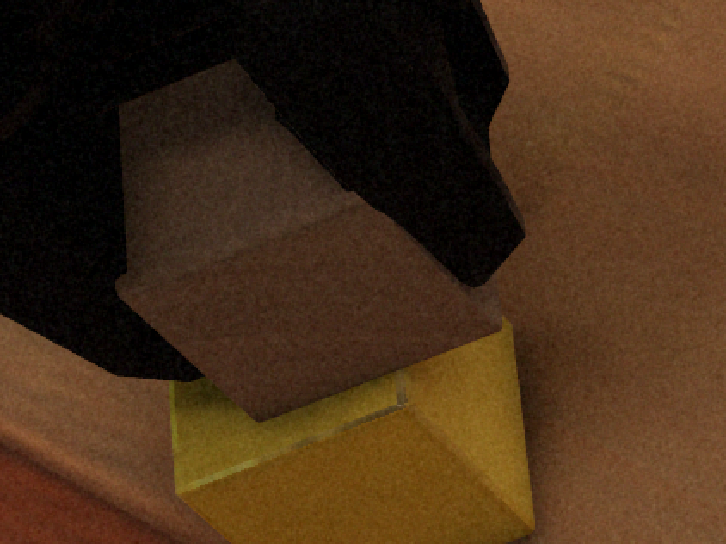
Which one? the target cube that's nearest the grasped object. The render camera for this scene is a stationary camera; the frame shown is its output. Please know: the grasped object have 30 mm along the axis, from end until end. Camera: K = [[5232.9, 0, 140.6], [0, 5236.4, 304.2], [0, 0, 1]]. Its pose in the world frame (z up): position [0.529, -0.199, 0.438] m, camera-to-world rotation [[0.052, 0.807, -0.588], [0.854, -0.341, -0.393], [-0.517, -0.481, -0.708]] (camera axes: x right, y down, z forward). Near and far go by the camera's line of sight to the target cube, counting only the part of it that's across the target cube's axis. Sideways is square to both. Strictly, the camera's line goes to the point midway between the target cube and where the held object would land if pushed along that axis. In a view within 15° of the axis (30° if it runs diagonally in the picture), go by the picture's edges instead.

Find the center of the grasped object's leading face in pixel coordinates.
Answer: (370, 270)

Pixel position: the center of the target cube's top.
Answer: (279, 342)

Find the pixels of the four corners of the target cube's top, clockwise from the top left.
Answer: (156, 282), (387, 189), (408, 406), (170, 497)

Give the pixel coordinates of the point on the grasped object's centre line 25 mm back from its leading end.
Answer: (253, 154)

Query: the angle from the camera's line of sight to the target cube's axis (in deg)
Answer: 44°

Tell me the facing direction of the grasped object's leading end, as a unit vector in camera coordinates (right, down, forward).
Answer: [0.52, 0.47, 0.71]

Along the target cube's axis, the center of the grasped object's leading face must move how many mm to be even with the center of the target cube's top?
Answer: 0 mm

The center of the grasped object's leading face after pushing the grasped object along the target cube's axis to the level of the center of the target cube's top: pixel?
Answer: (371, 271)

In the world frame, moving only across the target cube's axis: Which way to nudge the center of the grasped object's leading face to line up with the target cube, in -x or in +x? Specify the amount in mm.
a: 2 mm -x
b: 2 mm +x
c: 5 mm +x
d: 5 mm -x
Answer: c

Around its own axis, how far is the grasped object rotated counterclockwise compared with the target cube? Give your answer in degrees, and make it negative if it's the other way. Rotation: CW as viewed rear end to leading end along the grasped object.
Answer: 0

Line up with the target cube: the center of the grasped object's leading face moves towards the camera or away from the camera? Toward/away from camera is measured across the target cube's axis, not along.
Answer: Away

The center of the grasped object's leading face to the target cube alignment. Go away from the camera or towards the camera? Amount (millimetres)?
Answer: Away, 2 mm

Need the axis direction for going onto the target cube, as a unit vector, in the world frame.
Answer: [0.00, 0.00, -1.00]

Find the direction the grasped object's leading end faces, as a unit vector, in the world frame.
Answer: [-0.01, 0.00, -1.00]

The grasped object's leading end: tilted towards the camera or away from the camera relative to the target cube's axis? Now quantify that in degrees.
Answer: Away, 1°

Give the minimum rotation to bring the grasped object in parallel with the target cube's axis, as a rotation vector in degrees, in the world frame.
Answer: [0, -1, 0]

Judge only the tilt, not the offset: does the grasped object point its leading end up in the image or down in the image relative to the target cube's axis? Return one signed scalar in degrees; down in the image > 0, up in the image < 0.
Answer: 0

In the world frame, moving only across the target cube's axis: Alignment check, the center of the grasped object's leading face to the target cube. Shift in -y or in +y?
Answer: -y
